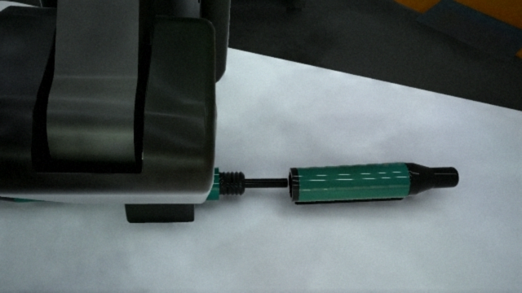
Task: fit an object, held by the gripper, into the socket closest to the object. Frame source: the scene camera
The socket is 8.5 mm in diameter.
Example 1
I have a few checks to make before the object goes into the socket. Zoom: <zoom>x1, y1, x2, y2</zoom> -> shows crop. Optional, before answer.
<zoom>190, 120, 300, 230</zoom>
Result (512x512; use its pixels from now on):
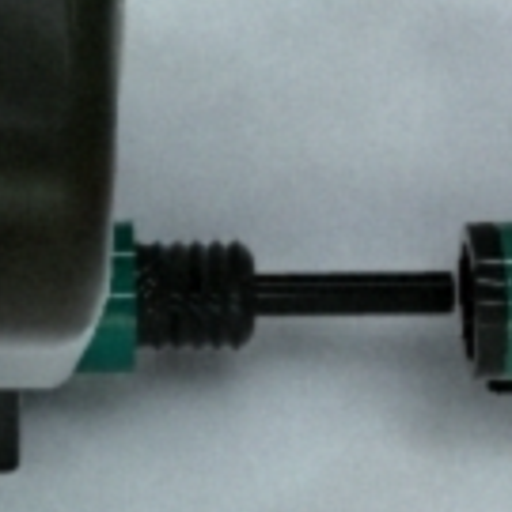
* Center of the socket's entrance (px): (467, 302)
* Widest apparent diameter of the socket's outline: 121 px
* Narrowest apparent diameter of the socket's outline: 14 px
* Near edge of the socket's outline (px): (475, 302)
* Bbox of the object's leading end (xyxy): [447, 271, 455, 314]
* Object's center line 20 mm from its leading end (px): (176, 296)
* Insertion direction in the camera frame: [1.00, -0.05, 0.06]
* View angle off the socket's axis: 83.3°
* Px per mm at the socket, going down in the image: 14.1
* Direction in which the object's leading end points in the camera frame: [0.99, 0.00, 0.11]
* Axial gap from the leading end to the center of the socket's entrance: 0.6 mm
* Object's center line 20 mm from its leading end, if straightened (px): (176, 307)
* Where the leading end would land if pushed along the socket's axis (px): (460, 292)
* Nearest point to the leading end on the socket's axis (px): (459, 302)

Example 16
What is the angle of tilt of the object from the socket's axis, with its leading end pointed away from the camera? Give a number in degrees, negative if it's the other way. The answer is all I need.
+3.2

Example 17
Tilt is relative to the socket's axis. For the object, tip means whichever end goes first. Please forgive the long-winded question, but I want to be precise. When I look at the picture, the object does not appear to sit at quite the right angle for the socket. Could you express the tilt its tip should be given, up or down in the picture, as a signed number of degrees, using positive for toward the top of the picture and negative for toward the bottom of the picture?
+2.3°

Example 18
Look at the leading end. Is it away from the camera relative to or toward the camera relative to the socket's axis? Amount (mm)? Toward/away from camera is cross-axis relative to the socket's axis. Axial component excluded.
Unclear from this view: probably between 0.0 mm and 10.0 mm away. A closer look or another angle would help.
